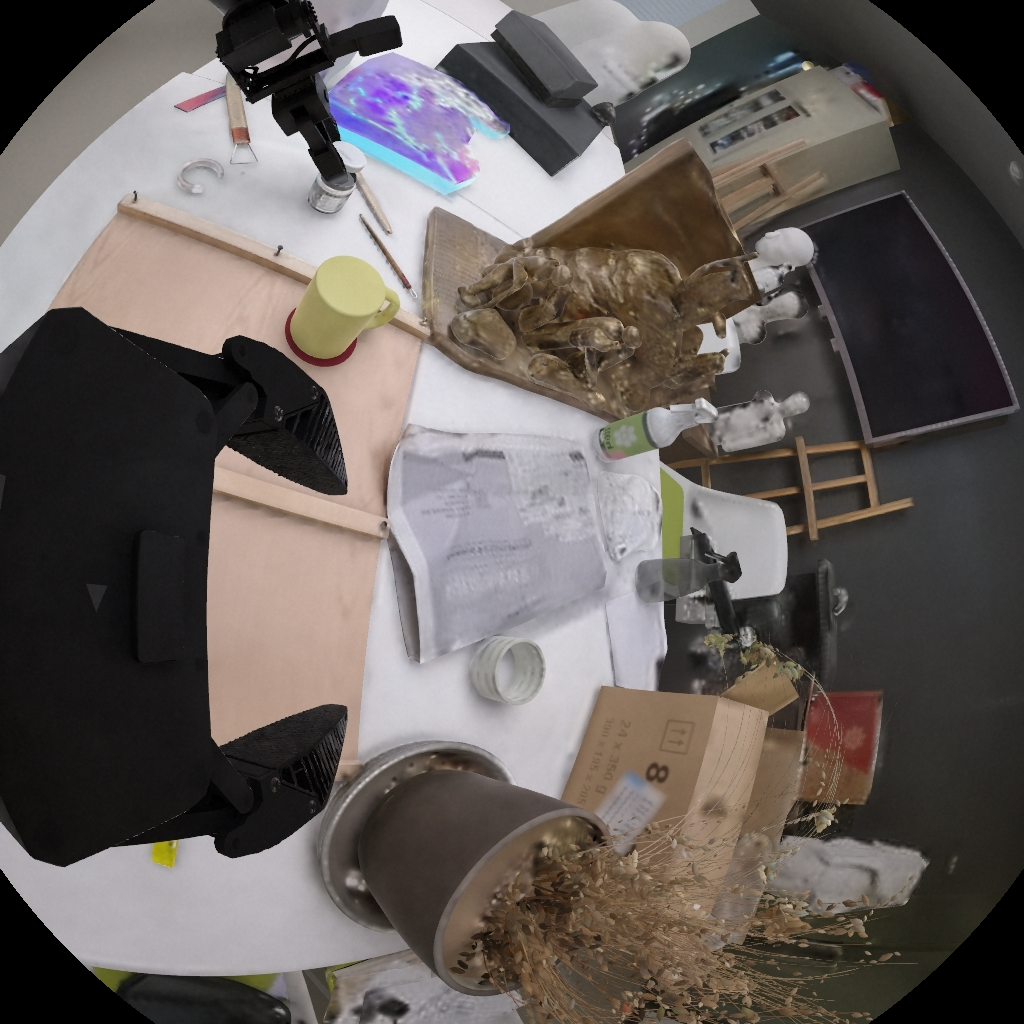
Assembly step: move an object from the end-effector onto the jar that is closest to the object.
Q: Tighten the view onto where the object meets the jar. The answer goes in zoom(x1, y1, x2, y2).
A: zoom(290, 110, 390, 210)
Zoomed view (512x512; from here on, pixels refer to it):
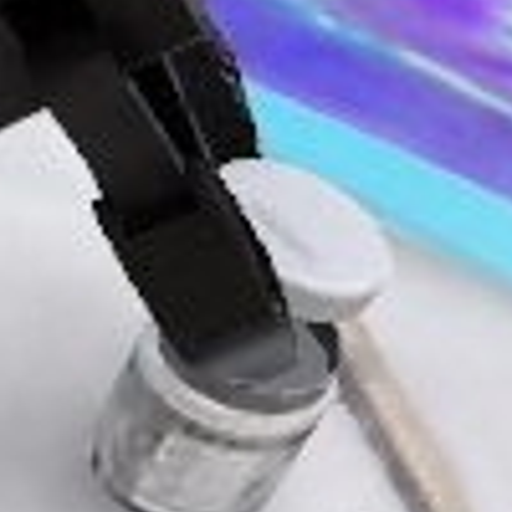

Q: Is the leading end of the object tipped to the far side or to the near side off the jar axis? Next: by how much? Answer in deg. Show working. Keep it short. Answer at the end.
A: If it were straight, the object would be seen about 56° from end-on
It's seen about 60° from end-on
Its tail end leans 60 - 56 = 4° to the far side, so its leading end points to the near side
Final answer: 4° to the near side

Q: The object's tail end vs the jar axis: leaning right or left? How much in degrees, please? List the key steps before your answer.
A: Leading end at (281, 251)
10 mm back along its center line: (301, 226)
If it were straight, that would be at (297, 225)
The difference has a component of 4.3 px right
At about 3.53 px/mm, that's 4.3 / 3.53 = 1.2 mm
Its tail end leans asin(1.2 / 10) = 7° that way, so its leading end points left
Final answer: 7° right

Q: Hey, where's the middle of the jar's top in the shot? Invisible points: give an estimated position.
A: (257, 332)

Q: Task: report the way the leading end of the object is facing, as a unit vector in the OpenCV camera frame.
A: [-0.75, 0.20, 0.63]

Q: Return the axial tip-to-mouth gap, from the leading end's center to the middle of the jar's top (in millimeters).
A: 13.4

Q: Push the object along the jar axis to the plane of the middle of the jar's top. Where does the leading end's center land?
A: (260, 285)

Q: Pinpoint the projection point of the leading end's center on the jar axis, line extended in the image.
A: (278, 297)
